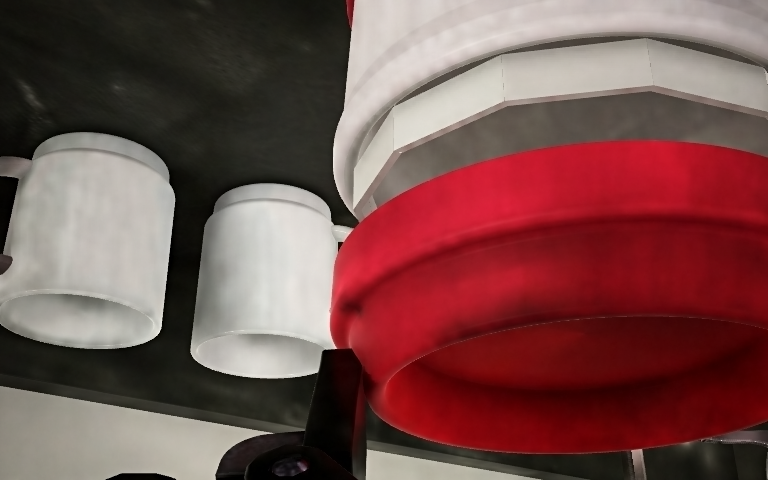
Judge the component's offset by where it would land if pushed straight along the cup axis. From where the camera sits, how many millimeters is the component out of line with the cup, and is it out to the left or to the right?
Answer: 1 mm, to the left
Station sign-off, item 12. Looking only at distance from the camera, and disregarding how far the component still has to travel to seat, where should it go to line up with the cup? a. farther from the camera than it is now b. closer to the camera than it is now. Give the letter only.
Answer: b
